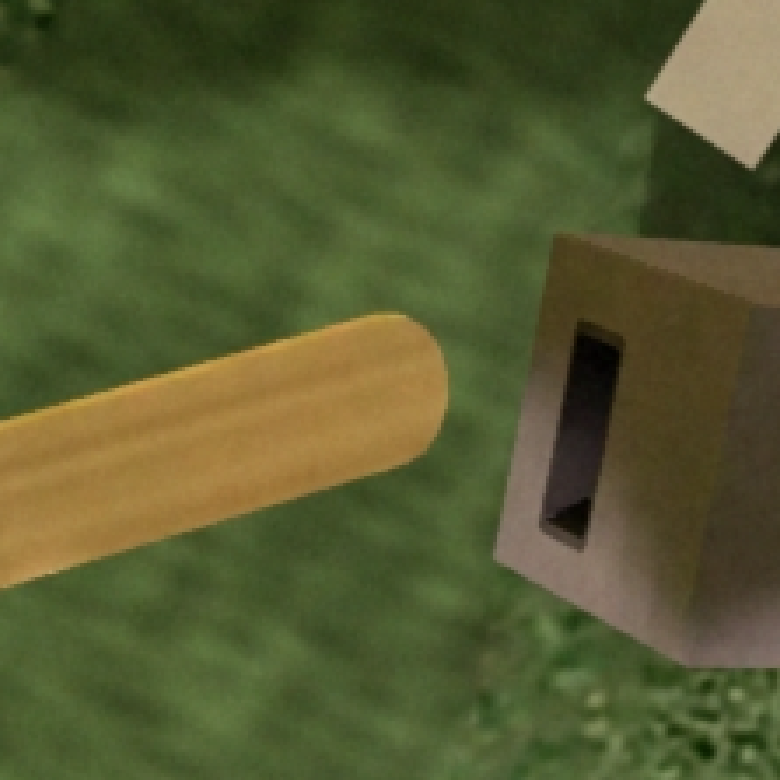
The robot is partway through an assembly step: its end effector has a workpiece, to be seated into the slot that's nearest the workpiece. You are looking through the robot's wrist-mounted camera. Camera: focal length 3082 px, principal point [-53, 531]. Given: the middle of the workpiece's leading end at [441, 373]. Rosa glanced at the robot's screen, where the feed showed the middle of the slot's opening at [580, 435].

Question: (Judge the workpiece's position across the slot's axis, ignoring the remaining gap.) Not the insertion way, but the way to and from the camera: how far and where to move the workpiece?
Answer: 3.8 mm farther from the camera

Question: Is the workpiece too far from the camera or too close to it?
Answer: Too close to the camera, by 3.8 mm.

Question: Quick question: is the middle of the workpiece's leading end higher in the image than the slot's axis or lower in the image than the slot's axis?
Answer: Higher

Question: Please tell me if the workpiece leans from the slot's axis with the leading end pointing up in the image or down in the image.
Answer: Up

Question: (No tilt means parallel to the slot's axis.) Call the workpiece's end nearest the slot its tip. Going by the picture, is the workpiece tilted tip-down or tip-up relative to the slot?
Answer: tip-up

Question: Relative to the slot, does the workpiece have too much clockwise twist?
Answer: No.

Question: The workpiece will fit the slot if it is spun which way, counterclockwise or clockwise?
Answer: clockwise

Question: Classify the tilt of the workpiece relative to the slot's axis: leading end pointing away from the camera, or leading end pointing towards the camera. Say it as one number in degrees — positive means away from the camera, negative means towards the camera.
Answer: -2

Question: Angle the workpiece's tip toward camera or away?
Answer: away

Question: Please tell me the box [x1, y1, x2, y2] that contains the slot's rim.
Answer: [542, 331, 620, 540]

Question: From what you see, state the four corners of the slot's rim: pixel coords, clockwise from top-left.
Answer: [577, 331], [620, 349], [583, 540], [542, 518]

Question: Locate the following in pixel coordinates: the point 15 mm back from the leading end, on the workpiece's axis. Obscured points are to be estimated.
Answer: [233, 435]

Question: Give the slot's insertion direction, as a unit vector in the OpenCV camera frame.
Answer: [0.92, 0.02, 0.39]

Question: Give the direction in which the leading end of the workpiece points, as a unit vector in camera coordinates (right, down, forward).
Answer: [0.90, -0.27, 0.33]

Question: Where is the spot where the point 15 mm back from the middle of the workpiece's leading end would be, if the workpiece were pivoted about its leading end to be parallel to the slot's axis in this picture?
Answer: [230, 362]

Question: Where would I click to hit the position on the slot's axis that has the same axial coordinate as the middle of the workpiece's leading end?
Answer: [407, 428]

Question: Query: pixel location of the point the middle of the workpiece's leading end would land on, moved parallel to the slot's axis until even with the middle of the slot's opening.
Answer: [618, 382]

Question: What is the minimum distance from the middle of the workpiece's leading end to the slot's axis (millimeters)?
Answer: 5.2
